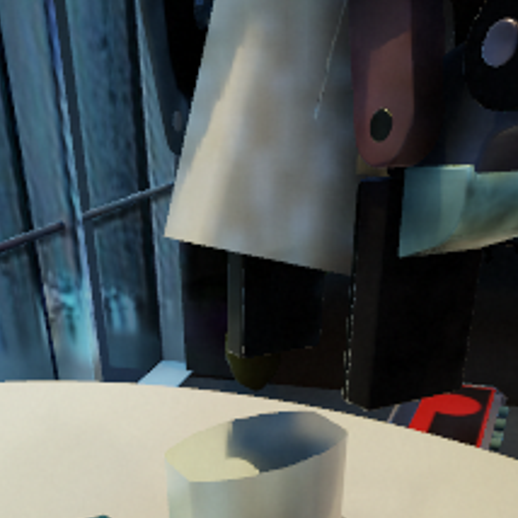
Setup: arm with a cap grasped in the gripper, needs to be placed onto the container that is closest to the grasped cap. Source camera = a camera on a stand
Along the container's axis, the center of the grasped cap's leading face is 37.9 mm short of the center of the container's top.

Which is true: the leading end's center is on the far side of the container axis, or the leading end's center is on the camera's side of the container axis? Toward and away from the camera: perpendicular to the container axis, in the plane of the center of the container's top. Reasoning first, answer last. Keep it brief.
Leading end at [282, 262], container at [256, 442]
Gap along the axis ≈ 37.9 mm
Pushed straight on, it lands at [280, 437]
Its miss has a component of 4.7 px away from the camera
Scale that way ≈ 2.18 px/mm
Offset = 4.7 / 2.18 = 2.2 mm
Final answer: Far side

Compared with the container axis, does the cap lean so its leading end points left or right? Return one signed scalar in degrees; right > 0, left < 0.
-15

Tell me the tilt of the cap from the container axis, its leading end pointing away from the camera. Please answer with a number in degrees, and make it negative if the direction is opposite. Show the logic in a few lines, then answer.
If it were straight, the cap would be seen about 77° from end-on
It's seen about 90° from end-on
Its back end leans 90 - 77 = 13° away from the camera, so its leading end points towards the camera
Final answer: -13
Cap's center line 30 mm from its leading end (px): [331, 86]
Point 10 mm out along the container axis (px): [256, 400]
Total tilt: 20°
